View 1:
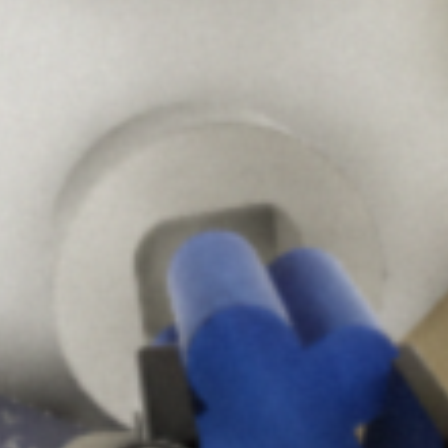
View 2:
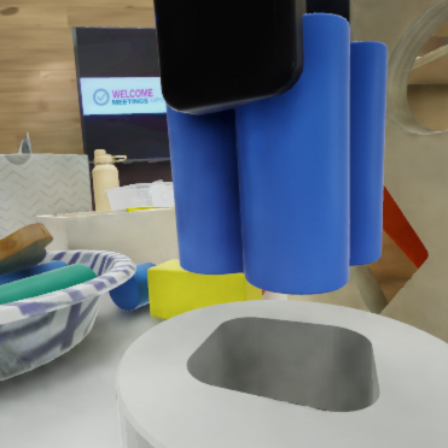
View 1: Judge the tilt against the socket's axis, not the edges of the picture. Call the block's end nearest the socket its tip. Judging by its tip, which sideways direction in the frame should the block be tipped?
Left
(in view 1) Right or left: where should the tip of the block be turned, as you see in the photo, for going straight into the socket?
left
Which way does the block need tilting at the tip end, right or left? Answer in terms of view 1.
Left
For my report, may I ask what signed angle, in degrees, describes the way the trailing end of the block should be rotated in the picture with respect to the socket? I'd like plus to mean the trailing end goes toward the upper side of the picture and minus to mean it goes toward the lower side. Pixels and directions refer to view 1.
+2.1°
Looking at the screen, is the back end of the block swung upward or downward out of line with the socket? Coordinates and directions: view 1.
downward
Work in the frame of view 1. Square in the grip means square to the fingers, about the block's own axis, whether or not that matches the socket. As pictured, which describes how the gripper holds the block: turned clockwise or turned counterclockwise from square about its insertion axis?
It's held turned clockwise from square.
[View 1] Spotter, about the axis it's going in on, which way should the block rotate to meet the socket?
Counterclockwise
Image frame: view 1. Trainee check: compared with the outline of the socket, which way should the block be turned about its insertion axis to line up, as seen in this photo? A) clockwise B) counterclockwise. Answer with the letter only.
B
